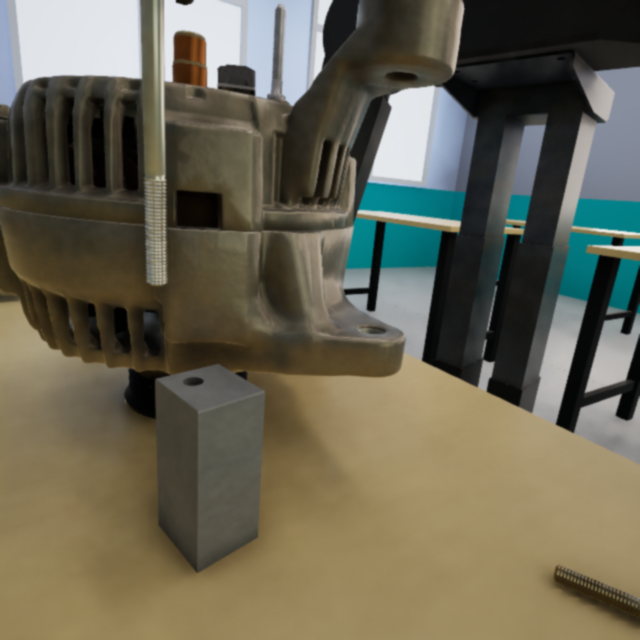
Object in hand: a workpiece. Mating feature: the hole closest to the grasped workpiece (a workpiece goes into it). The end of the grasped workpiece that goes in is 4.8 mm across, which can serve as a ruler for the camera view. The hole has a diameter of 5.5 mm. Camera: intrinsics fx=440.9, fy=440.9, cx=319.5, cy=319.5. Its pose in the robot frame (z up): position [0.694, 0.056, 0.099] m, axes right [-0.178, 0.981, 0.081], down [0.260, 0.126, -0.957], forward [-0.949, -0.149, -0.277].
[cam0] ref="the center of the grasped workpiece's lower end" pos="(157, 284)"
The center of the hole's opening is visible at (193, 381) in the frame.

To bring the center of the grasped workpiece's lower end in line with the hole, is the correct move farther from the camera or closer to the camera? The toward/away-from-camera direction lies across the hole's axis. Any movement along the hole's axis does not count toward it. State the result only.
farther
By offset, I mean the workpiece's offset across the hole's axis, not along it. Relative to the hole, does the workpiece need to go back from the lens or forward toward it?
Back from the lens, 2.8 mm.
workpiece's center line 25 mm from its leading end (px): (155, 175)
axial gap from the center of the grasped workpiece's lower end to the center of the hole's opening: 27.1 mm
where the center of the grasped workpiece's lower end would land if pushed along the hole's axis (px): (159, 387)
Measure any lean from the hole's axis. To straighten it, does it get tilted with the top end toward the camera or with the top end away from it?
Top away
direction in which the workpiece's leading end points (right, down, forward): [-0.12, 0.92, 0.38]
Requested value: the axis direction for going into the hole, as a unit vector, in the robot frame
[0.00, 0.00, -1.00]
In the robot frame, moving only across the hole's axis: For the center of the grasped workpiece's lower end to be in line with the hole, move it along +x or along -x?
-x
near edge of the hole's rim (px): (193, 385)
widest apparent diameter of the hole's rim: 21 px
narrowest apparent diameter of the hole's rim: 9 px
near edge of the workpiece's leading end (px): (156, 287)
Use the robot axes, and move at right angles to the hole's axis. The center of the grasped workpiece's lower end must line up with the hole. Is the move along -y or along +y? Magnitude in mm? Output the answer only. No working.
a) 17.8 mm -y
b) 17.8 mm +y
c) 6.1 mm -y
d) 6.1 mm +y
d
